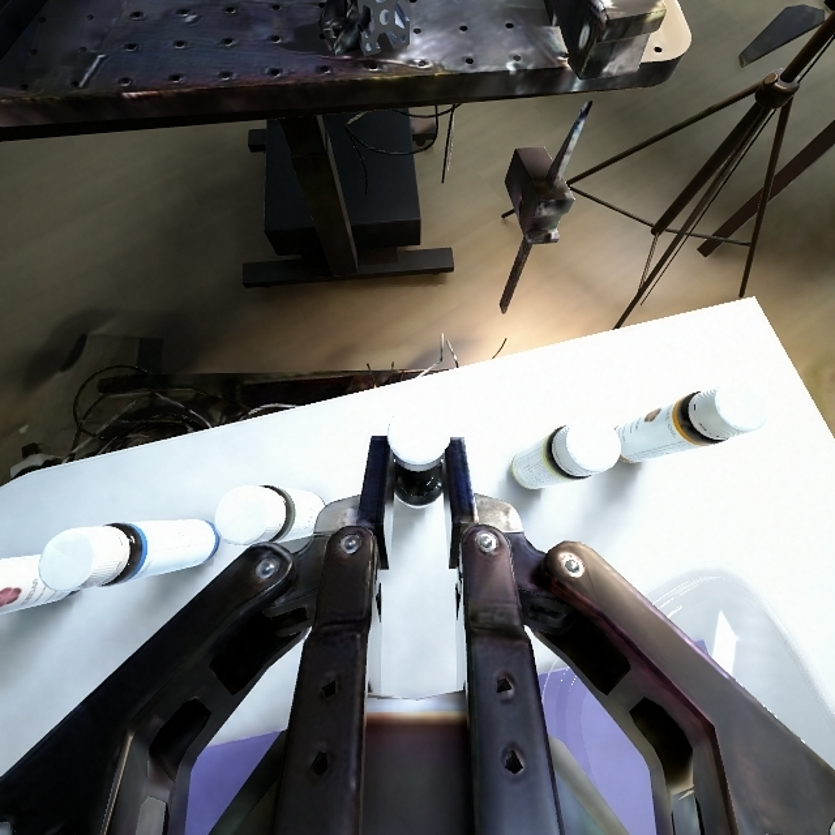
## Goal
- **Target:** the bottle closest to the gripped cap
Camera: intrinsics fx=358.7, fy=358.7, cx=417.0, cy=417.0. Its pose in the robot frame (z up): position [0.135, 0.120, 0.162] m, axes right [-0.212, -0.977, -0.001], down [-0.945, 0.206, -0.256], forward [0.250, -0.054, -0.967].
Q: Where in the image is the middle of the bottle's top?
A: (418, 474)
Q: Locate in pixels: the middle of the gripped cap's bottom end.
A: (418, 441)
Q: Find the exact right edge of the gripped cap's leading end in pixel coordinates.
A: (447, 441)
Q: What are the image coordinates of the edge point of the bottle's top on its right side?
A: (439, 474)
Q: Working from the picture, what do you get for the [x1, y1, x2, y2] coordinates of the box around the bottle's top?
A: [397, 454, 438, 495]
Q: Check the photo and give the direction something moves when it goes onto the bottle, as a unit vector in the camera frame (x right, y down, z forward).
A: [0.00, 0.26, 0.97]
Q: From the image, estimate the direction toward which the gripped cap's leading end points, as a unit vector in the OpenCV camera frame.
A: [-0.01, 0.26, 0.97]
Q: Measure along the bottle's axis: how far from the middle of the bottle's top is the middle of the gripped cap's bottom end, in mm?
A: Unclear from nearly end-on: roughly 2 to 17 mm. A look from the side would help.
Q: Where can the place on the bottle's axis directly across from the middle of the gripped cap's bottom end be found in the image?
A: (418, 471)
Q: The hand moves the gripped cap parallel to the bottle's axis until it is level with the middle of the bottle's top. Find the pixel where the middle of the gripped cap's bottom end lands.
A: (418, 447)
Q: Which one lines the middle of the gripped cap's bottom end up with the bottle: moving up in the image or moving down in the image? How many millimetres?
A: Down, 11 mm
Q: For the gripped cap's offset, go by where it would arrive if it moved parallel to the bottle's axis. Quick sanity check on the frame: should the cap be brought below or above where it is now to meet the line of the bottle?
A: Below
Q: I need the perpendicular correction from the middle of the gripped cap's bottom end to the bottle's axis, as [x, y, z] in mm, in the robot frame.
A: [-10.4, 2.2, 0.0]
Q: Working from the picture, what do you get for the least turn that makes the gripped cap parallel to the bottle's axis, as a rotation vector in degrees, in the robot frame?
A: [-1, 0, 0]
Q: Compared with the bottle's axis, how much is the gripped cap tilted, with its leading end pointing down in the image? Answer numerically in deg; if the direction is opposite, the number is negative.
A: 0
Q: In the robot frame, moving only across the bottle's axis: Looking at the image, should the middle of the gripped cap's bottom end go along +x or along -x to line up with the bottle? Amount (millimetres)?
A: -x, 10 mm
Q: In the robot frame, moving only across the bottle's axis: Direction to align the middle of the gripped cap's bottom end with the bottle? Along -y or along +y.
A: +y
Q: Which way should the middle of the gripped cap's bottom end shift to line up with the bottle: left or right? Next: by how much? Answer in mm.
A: 0 mm
